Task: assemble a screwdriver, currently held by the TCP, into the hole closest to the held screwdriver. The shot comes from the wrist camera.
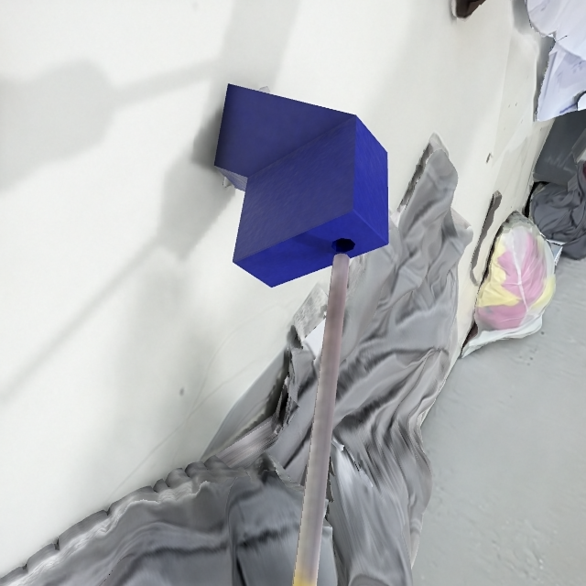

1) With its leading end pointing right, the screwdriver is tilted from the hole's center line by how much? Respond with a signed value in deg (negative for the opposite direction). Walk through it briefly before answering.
Leading end at (341, 258)
50 mm back along its center line: (318, 429)
If it were straight, that would be at (332, 436)
The difference has a component of 14.3 px left
At about 4.39 px/mm, that's 14.3 / 4.39 = 3.3 mm
Its rear end leans asin(3.3 / 50) = 4° that way, so its leading end points right
Answer: +4

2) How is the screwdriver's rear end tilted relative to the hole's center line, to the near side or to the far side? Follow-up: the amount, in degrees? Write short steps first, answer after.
If it were straight, the screwdriver would be seen about 55° from end-on
It's seen about 51° from end-on
Its rear end leans 55 - 51 = 4° to the near side, so its leading end points to the far side
Answer: near side, 4 degrees

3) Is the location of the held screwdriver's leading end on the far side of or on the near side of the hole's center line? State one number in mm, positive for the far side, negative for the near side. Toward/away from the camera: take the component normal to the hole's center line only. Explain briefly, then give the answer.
Leading end at (341, 258), hole at (343, 245)
Gap along the axis ≈ 3.0 mm
Pushed straight in, it lands at (341, 250)
Its miss has a component of 4.7 px to the far side
Scale that way ≈ 2.07 px/mm
Offset = 4.7 / 2.07 = 2.3 mm
Answer: +2.3

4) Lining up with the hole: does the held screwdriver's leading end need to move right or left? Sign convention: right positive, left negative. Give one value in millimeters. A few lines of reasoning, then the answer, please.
Leading end at (341, 258), hole at (343, 245)
Gap along the axis ≈ 3.0 mm
Pushed straight in, it lands at (341, 250)
Its miss has a component of 1.0 px left
Scale that way ≈ 3.52 px/mm
Offset = 1.0 / 3.52 = 0.3 mm
Answer: +0.3

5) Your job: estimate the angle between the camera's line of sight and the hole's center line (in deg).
54 degrees

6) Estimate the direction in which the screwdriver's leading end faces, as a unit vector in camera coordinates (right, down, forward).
[0.16, -0.81, 0.56]
